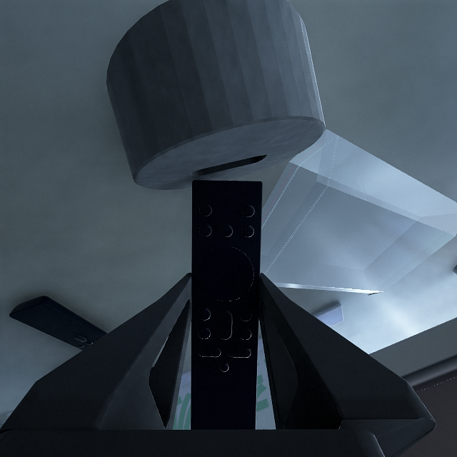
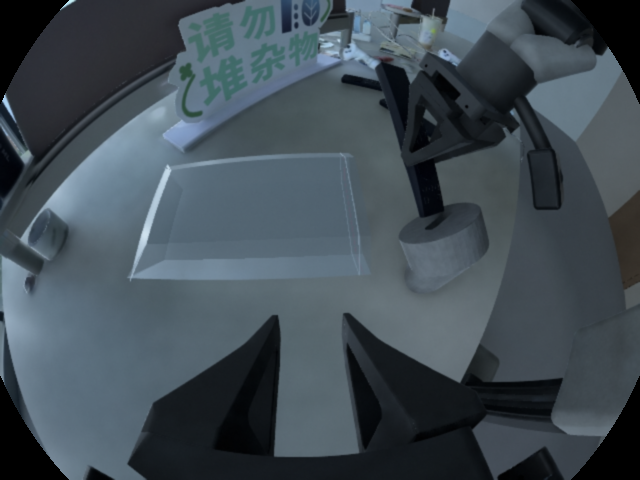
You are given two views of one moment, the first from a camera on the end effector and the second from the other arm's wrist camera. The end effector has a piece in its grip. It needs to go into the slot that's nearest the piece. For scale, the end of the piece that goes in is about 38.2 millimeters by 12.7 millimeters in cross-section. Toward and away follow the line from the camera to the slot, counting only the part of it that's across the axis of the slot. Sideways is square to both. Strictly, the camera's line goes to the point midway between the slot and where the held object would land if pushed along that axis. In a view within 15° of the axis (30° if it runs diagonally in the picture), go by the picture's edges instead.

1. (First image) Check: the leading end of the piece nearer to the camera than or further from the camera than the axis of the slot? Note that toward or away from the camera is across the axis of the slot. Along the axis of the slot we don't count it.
Further
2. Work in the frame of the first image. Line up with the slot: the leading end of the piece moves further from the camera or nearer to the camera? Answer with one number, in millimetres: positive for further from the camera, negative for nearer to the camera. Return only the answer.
-7.4
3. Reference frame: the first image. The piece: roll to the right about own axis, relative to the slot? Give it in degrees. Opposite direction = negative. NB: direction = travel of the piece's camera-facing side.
-6
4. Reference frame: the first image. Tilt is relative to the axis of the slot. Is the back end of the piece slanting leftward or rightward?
It slants leftward.
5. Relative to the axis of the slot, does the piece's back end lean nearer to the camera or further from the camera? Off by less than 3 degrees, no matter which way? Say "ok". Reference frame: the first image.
ok
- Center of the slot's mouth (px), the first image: (228, 166)
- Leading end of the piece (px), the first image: (227, 181)
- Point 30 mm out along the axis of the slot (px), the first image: (242, 222)
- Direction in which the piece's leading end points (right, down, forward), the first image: [0.02, -1.00, -0.08]
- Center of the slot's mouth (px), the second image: (438, 220)
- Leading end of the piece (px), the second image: (432, 214)
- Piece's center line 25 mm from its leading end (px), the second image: (427, 190)
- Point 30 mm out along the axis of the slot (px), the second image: (428, 193)
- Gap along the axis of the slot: 6.4 mm
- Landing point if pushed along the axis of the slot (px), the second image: (434, 220)
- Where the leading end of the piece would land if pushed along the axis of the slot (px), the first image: (224, 170)
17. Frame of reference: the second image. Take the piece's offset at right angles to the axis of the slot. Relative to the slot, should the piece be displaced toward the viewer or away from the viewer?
Toward the viewer
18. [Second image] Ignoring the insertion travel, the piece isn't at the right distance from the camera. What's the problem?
It's too far from the camera.
